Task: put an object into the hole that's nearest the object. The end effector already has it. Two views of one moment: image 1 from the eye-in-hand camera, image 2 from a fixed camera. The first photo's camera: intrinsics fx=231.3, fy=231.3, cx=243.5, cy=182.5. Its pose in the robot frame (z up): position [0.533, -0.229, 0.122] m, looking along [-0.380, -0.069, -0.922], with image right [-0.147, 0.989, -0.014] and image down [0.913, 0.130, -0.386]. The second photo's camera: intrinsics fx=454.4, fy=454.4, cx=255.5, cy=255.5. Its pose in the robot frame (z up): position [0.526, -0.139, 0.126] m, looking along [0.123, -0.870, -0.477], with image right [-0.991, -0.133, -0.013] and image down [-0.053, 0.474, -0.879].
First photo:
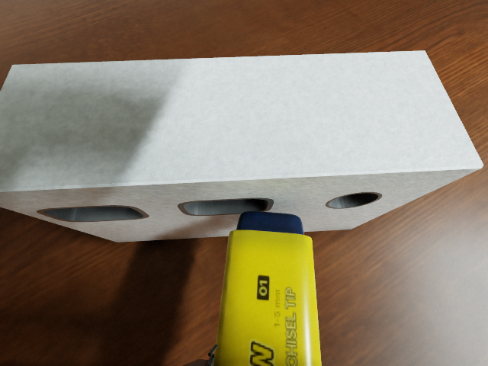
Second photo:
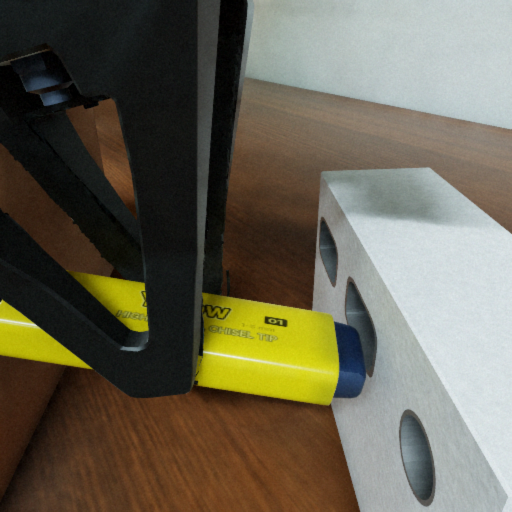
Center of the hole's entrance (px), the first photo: (226, 207)
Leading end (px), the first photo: (269, 216)
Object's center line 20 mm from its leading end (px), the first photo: (268, 285)
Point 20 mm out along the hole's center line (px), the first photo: (228, 276)
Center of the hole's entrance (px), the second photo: (358, 323)
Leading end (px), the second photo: (359, 361)
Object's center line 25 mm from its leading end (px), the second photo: (256, 345)
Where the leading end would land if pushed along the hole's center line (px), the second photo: (373, 360)
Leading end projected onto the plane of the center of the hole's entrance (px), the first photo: (268, 206)
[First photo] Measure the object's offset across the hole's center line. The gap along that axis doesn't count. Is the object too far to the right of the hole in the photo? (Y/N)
Y
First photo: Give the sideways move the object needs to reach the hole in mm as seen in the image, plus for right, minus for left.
-13.3 mm
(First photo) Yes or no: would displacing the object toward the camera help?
Yes
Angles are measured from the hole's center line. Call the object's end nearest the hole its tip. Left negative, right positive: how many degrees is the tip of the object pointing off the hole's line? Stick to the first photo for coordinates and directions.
8°
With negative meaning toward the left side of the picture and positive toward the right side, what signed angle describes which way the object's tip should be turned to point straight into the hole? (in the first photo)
-8°
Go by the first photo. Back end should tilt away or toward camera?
away
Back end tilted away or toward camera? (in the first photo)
toward
